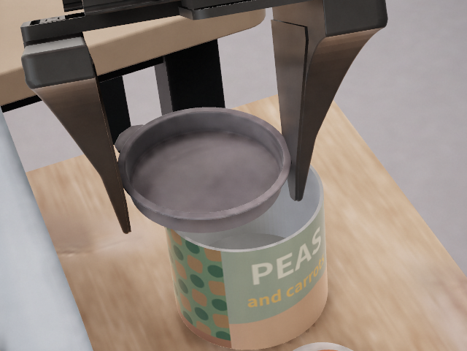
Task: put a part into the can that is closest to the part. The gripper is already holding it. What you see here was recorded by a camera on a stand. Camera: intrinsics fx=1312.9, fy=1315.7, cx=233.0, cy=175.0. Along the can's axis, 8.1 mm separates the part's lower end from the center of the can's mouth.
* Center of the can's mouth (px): (241, 195)
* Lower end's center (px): (205, 180)
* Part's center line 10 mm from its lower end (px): (204, 160)
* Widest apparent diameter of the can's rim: 156 px
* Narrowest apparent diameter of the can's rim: 103 px
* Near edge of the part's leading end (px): (211, 232)
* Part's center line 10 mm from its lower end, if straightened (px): (202, 161)
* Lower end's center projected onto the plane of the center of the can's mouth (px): (207, 196)
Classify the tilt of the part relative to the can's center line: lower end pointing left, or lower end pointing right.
Left
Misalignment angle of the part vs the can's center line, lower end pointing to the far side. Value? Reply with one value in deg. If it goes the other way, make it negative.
0
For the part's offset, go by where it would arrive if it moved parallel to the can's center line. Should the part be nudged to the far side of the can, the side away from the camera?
No
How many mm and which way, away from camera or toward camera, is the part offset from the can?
1.9 mm away from the camera.
